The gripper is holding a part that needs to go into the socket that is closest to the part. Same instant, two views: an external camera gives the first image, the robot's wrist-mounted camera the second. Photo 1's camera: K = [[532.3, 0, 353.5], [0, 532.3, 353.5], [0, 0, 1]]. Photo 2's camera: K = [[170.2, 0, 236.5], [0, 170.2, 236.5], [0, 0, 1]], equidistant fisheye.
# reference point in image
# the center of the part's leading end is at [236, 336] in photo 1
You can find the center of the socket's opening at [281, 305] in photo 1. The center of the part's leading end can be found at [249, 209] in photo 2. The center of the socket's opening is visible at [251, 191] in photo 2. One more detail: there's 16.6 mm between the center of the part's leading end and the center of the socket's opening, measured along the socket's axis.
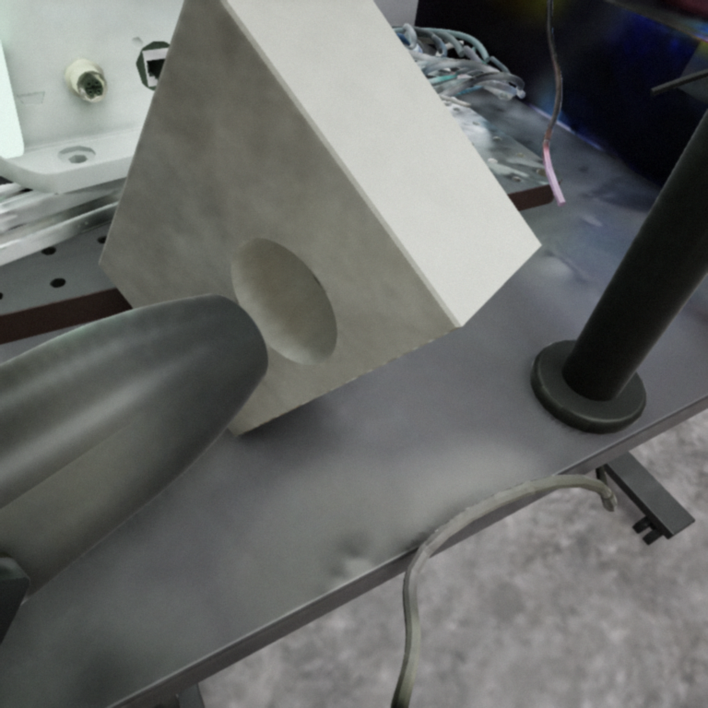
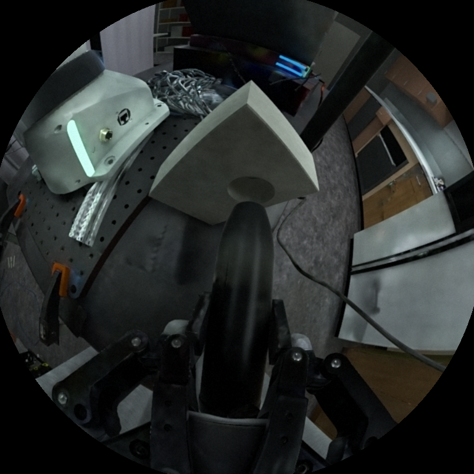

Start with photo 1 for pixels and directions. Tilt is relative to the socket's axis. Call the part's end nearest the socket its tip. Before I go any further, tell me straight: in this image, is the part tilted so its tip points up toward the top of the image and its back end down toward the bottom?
No
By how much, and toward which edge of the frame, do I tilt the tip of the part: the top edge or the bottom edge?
1.8° toward the top edge
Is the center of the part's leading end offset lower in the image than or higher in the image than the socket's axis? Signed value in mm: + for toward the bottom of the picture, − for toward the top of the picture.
0
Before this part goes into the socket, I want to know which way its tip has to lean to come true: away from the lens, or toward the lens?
Toward the lens
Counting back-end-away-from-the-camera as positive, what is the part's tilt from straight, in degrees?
-2.5 degrees
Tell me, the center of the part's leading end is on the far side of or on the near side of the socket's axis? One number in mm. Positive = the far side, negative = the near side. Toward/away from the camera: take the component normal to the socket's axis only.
0
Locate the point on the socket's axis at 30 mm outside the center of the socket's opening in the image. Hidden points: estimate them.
[194, 364]
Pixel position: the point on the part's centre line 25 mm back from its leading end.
[153, 388]
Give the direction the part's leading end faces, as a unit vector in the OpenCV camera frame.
[0.60, -0.49, 0.63]
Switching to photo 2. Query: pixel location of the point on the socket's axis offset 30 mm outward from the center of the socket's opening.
[248, 225]
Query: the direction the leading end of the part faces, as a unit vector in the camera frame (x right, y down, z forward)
[0.10, -0.92, 0.39]
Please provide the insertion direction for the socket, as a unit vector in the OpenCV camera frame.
[0.11, -0.94, 0.34]
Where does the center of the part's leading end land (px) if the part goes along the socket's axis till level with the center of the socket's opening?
[250, 191]
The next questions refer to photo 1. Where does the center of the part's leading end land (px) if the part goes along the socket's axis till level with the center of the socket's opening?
[281, 305]
